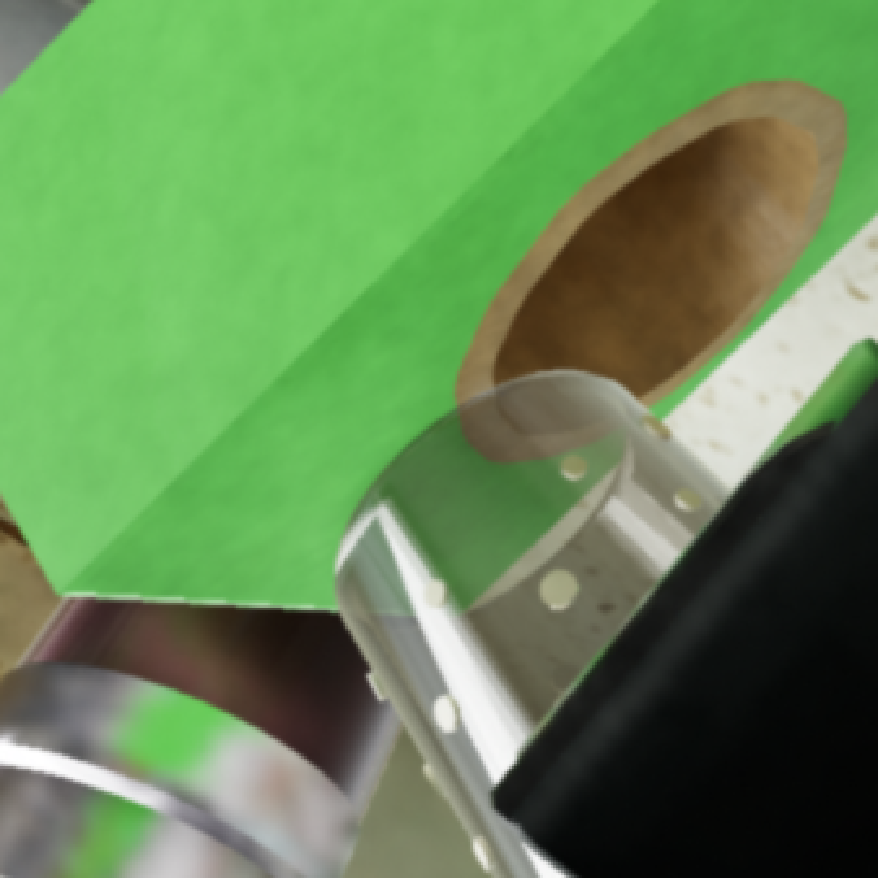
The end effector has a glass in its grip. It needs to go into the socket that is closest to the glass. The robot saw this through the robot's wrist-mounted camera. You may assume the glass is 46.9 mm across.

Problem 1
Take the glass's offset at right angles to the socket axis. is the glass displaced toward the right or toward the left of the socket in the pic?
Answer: toward the left

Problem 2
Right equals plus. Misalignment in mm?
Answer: -33.0 mm

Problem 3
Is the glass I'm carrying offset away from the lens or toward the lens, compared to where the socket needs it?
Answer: It's offset away from the lens.

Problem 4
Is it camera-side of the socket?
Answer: No.

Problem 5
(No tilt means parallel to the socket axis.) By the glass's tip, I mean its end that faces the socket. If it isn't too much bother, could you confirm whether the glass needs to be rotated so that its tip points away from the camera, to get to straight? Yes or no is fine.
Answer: No
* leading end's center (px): (492, 504)
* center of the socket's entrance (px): (664, 288)
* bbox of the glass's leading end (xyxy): [330, 365, 631, 632]
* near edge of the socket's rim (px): (616, 190)
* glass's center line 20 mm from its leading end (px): (586, 623)
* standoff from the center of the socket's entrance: 4.3 mm
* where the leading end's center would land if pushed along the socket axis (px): (472, 479)
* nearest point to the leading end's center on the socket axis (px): (686, 311)
